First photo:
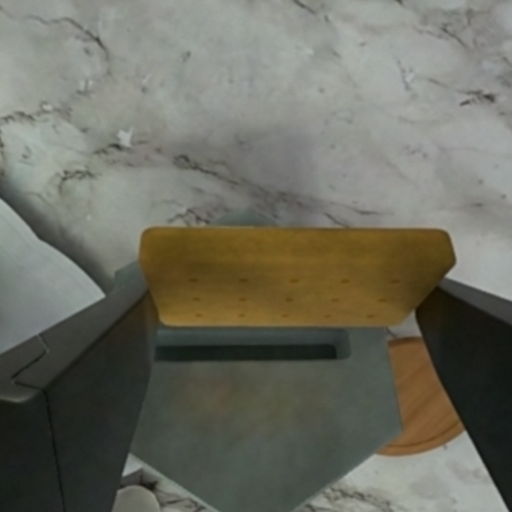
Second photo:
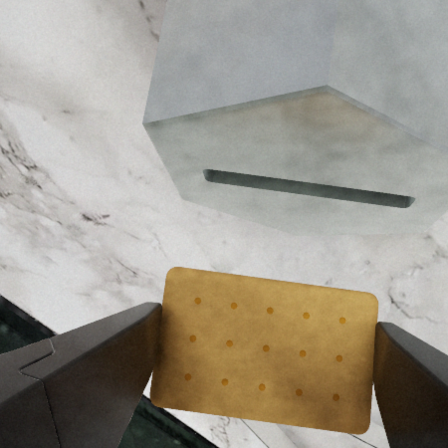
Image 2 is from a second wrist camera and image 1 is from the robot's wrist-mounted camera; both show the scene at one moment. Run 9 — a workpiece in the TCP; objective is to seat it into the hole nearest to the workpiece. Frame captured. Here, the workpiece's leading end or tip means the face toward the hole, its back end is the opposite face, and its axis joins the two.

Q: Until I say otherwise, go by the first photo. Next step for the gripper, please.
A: Shift the workpiece 5 mm left and 2 mm toward the camera. Then guide it straight in.
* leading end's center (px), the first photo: [280, 313]
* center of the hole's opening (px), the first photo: [248, 345]
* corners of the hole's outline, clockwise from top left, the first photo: [146, 330], [347, 328], [352, 360], [144, 362]
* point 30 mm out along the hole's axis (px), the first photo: [257, 310]
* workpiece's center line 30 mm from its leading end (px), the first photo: [298, 258]
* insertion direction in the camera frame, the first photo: [-0.02, 0.51, 0.86]
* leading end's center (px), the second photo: [273, 280]
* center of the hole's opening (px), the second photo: [307, 189]
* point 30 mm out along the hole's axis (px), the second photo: [293, 292]
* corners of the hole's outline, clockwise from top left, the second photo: [201, 167], [417, 197], [407, 209], [206, 181]
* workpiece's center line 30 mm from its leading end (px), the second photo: [258, 391]
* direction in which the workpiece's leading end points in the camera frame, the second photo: [0.13, -0.98, 0.13]
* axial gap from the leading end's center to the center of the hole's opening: 27 mm
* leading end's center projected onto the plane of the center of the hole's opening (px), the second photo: [287, 186]
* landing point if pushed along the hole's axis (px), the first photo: [268, 343]
